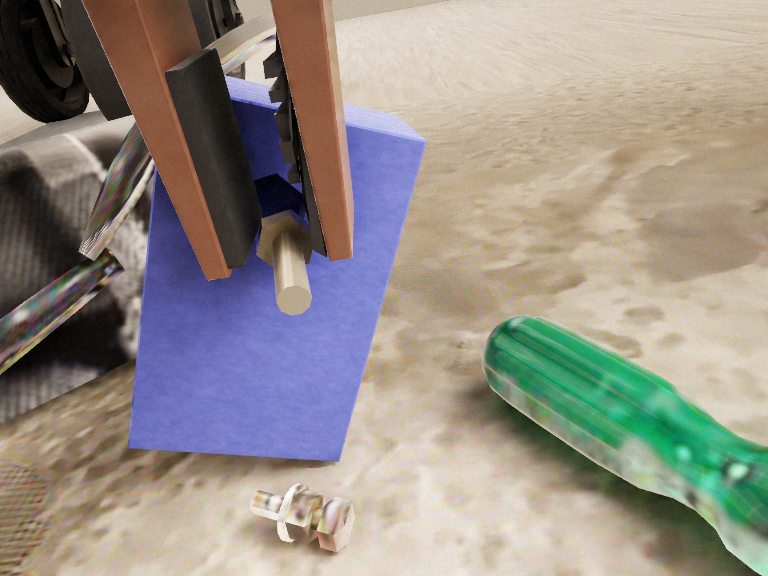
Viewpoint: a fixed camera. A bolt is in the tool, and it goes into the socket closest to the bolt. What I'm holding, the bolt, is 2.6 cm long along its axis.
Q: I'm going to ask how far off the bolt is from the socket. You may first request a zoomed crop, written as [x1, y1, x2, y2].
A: [150, 90, 380, 320]
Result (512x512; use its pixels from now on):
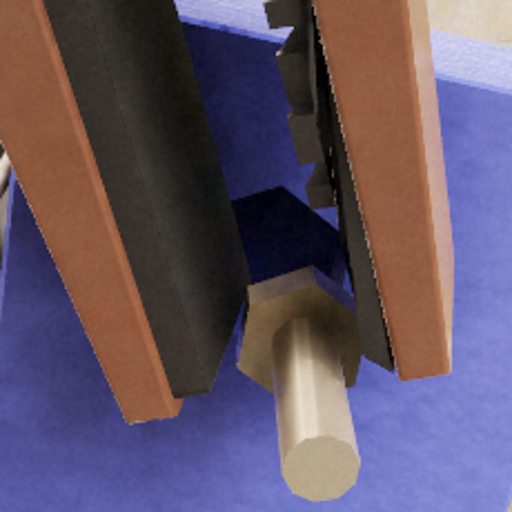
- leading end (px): [300, 326]
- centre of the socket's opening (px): [267, 267]
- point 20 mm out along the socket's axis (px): [270, 335]
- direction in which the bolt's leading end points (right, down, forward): [-0.20, -0.49, 0.85]
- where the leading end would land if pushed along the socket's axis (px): [292, 261]
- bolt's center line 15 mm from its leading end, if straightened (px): [307, 389]
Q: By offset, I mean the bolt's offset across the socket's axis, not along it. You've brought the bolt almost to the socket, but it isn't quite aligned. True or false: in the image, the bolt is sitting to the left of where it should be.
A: False
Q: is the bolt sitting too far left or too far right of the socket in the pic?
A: too far right
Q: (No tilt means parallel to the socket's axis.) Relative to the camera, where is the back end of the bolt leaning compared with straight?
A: Away from the camera
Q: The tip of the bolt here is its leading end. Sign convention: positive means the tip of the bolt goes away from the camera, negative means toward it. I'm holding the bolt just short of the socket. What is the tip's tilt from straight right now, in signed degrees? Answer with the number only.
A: -4
